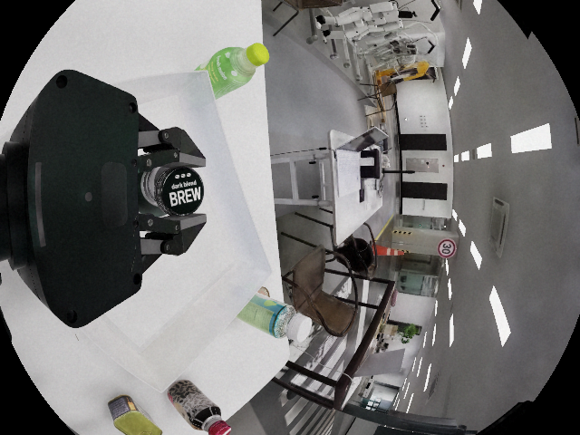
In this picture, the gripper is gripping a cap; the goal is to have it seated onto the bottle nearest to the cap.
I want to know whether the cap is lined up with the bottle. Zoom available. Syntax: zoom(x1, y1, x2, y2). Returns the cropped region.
zoom(100, 130, 220, 250)
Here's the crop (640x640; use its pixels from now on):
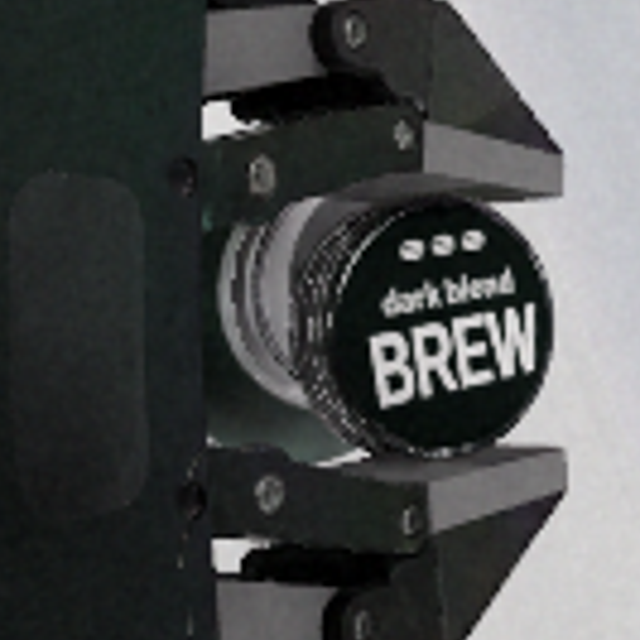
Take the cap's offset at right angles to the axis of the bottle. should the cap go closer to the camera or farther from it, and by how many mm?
farther from the camera, 2.3 mm
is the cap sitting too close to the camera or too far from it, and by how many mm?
too close to the camera, 2.3 mm
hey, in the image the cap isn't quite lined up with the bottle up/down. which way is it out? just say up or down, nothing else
down
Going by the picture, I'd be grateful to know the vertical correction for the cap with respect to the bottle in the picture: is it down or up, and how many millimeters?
Up, 7.8 mm
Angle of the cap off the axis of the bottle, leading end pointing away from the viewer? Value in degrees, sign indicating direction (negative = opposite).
1
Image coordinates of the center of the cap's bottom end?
(400, 328)
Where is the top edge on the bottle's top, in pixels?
(378, 173)
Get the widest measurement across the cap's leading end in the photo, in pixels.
252
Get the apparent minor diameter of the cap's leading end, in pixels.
220
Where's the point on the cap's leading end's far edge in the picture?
(506, 314)
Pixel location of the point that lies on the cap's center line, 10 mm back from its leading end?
(426, 327)
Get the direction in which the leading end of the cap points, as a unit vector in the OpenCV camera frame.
[-0.81, -0.08, 0.58]
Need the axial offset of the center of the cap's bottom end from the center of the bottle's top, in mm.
9.7
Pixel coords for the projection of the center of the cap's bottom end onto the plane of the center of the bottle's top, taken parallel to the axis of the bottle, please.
(377, 330)
